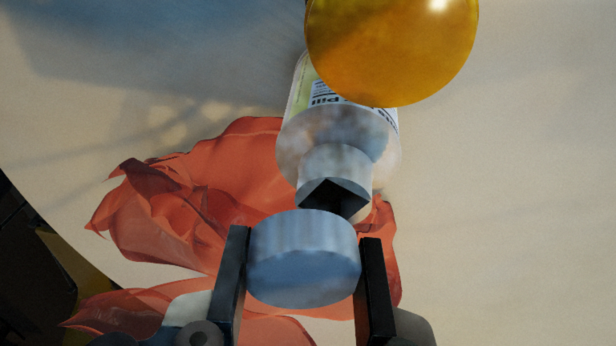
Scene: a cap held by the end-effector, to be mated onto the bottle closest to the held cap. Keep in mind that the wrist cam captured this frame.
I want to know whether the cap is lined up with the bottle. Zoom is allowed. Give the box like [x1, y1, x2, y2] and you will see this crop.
[190, 126, 410, 346]
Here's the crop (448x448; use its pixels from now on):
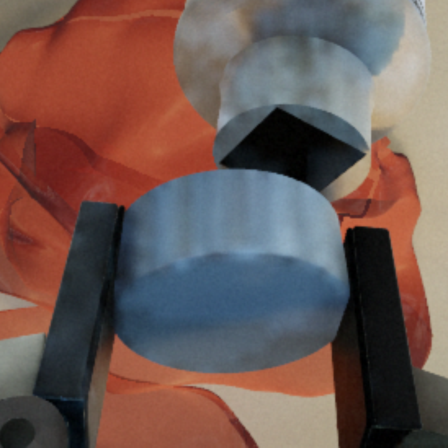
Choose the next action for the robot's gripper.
Tilt the cap's back end 10° to the left, pivoting on its leading end. Move the cap 10 mm to the right. Then slide it straight on.
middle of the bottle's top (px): (291, 158)
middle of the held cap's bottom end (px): (228, 240)
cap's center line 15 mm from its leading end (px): (232, 316)
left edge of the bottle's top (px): (212, 149)
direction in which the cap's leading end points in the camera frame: [-0.06, -0.71, 0.70]
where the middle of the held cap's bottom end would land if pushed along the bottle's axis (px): (242, 147)
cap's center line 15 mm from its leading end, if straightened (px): (217, 316)
